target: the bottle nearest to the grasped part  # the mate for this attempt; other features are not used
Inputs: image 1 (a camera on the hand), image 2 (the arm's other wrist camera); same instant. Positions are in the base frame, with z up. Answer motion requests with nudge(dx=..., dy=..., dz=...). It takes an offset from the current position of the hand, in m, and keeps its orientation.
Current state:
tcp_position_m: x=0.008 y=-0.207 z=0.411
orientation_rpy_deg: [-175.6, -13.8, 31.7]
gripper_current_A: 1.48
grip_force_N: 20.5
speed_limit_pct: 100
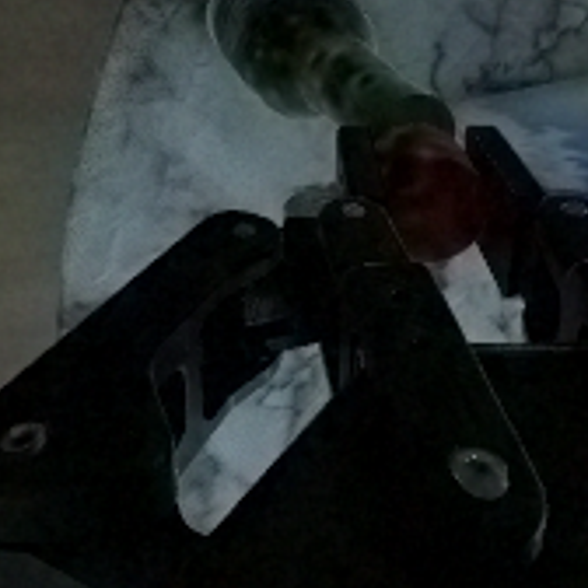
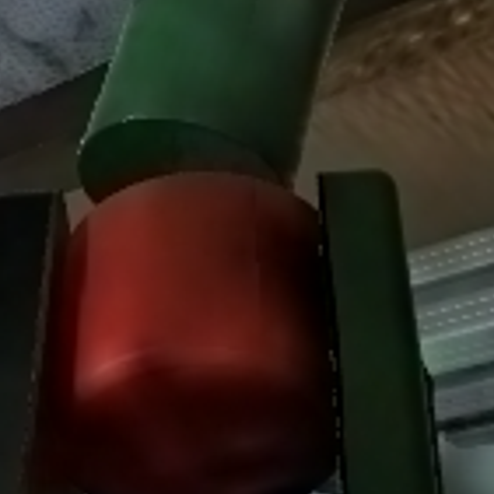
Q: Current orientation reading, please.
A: [-175.6, -13.8, 31.7]

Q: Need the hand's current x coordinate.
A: 0.008

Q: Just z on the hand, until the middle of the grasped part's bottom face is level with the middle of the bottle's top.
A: nudge(dx=0.000, dy=0.000, dz=-0.011)

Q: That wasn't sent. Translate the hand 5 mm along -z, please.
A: nudge(dx=0.000, dy=0.000, dz=-0.005)
